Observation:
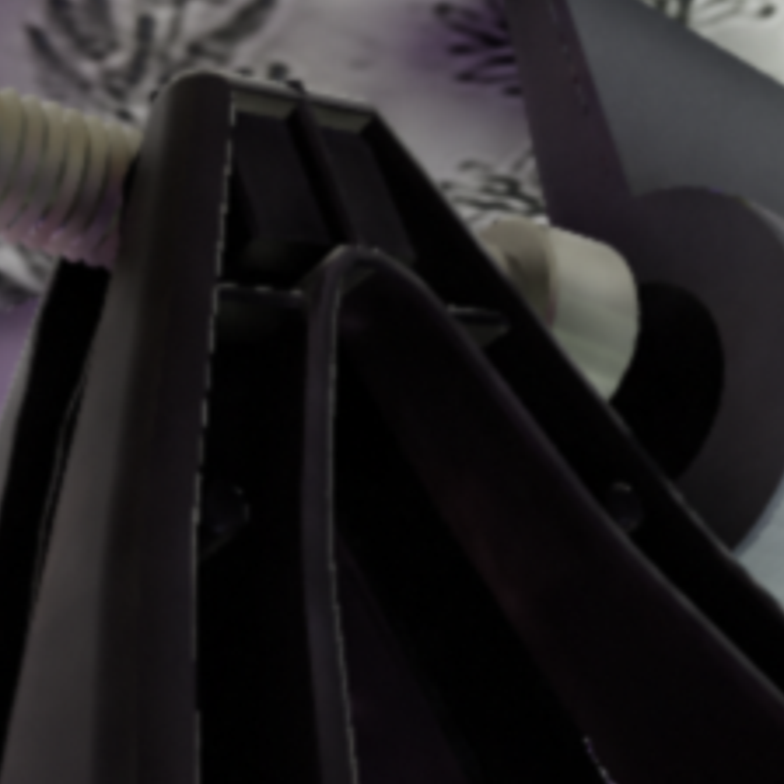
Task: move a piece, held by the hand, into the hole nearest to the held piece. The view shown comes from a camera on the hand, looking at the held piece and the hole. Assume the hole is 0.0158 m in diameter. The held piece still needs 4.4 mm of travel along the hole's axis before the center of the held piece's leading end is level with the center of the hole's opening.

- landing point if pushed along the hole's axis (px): [623, 353]
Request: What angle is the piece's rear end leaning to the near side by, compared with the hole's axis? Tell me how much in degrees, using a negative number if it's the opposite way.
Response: -4
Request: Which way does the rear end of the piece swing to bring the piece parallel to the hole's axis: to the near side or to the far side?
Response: near side
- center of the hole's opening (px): [635, 390]
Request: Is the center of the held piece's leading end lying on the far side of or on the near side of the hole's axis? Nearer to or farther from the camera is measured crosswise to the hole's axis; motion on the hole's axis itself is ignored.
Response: far side
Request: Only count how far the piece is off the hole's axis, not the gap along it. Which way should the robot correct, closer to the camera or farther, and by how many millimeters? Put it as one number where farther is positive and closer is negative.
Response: -2.4 mm
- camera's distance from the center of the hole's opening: 11.5 cm
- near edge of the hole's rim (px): [714, 422]
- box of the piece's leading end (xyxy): [519, 245, 645, 430]
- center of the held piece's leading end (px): [580, 337]
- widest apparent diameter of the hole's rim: 229 px
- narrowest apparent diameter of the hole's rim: 161 px
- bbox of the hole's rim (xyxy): [554, 282, 723, 503]
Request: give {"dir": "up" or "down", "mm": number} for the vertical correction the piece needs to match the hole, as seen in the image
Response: {"dir": "down", "mm": 2.1}
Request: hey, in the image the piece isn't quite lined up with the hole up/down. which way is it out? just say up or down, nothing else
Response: up
